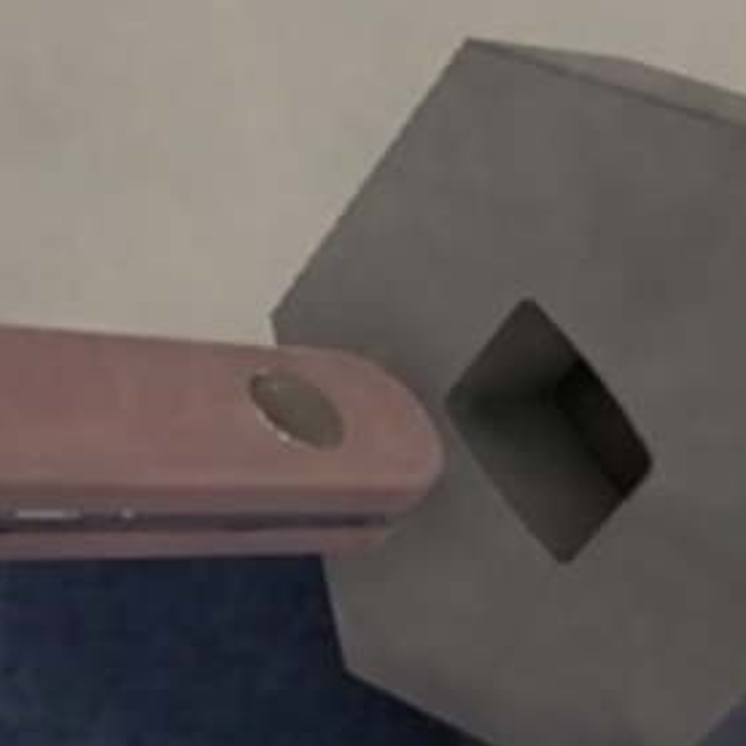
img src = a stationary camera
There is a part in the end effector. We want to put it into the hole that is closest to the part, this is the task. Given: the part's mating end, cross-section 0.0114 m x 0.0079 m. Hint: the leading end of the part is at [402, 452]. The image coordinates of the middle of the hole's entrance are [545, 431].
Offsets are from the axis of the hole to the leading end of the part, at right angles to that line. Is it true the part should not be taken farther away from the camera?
Yes
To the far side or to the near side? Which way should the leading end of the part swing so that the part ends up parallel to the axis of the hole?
Far side
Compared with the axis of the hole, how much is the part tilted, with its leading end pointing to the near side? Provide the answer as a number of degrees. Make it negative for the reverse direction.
+3
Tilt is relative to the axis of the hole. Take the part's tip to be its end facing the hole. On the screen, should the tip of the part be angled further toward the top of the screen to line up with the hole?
Yes
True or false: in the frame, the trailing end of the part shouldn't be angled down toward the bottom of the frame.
False
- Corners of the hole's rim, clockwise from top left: [530, 286], [662, 458], [559, 574], [436, 406]
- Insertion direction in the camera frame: [0.52, -0.14, 0.84]
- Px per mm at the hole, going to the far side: 11.0
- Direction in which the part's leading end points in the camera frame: [0.58, -0.04, 0.82]
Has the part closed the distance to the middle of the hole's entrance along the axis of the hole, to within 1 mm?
No
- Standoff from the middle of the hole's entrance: 14 mm
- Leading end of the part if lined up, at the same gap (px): [409, 447]
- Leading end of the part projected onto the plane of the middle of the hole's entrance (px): [538, 437]
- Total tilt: 7 degrees
